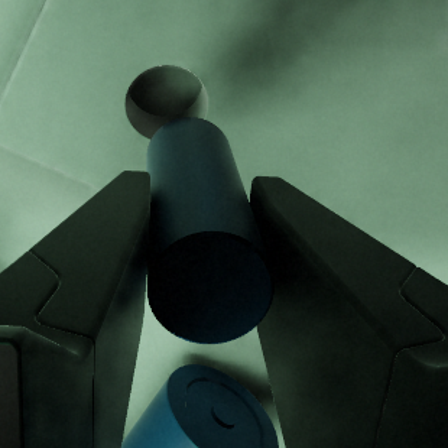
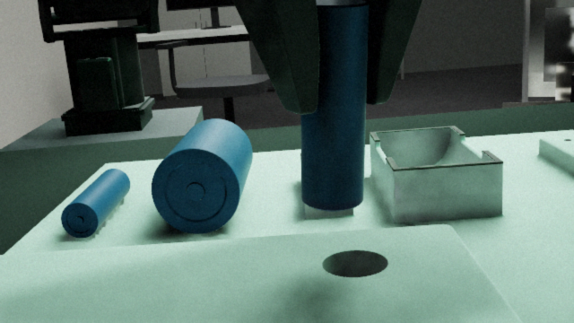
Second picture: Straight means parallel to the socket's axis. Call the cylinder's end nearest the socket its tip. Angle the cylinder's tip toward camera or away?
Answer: toward
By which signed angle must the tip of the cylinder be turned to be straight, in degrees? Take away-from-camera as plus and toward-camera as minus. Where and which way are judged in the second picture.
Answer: -5.2°
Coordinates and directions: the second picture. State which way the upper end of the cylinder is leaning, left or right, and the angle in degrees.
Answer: Right, 3.6 degrees
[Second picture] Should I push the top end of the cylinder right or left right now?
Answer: Left
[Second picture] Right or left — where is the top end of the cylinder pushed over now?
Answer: It is pushed over to the right.
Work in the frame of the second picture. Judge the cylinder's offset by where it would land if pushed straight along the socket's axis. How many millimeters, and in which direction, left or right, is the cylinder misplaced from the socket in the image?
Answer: 5 mm, left
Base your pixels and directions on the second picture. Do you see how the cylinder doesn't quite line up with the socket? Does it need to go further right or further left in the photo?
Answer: It needs to go further right.
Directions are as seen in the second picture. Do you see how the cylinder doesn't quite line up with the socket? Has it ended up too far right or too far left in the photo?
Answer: It's ended up too far left.
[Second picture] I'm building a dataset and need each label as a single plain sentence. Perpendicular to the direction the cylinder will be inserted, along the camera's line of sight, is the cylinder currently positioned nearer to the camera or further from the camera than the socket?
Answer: It is positioned further from the camera.
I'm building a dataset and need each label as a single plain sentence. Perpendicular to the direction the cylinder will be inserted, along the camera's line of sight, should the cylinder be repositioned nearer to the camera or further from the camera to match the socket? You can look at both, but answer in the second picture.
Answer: It should be repositioned nearer to the camera.
